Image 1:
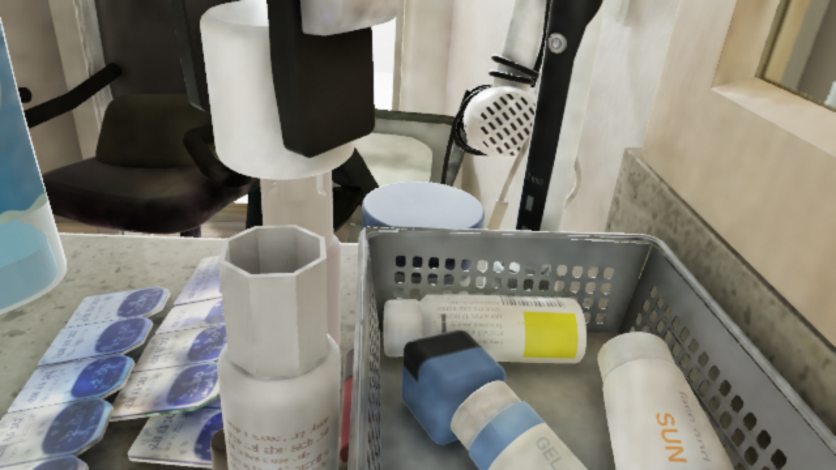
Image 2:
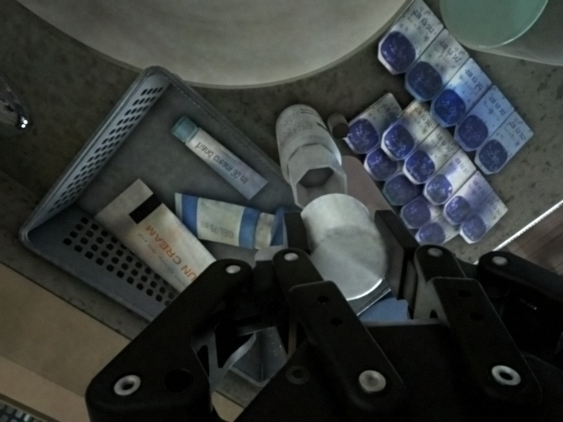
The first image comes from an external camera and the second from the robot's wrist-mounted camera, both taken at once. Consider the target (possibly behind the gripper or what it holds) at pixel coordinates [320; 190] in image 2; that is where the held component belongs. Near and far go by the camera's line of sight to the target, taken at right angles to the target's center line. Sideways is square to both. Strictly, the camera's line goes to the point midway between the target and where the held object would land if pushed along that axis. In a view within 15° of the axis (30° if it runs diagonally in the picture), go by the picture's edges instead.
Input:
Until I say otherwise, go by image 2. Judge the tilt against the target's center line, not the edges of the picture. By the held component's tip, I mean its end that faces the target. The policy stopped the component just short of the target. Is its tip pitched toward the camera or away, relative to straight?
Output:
Its tip is pitched away from the camera.
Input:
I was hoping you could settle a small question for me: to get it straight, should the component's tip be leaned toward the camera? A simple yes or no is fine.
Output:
Yes
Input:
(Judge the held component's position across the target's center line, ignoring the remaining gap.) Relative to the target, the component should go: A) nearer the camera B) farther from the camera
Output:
A
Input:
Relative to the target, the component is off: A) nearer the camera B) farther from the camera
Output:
B
